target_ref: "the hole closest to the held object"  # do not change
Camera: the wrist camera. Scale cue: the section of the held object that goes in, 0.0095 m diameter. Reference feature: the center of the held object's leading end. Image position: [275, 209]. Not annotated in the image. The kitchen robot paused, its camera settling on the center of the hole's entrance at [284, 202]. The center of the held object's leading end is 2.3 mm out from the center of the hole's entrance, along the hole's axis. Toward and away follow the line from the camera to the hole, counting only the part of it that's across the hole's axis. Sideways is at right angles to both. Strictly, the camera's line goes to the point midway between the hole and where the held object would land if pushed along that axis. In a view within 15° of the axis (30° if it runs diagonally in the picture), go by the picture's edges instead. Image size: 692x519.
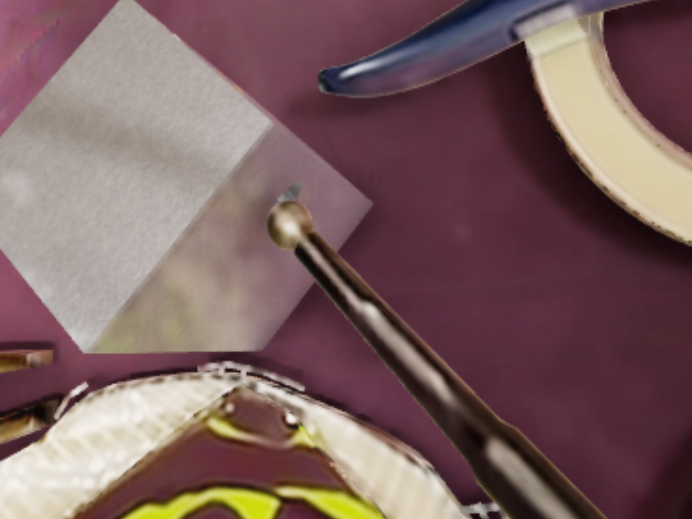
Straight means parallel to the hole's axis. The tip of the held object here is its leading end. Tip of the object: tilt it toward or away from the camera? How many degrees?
Toward, 12°

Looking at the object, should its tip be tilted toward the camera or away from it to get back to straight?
toward
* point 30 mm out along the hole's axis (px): [392, 304]
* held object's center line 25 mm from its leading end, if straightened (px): [368, 297]
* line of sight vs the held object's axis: 61 degrees
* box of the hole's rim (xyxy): [266, 181, 301, 224]

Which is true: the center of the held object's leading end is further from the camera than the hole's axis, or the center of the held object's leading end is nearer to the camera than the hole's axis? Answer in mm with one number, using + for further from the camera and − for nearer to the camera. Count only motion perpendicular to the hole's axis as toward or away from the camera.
-10.1
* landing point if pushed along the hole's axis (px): [267, 201]
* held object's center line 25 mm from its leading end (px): [358, 298]
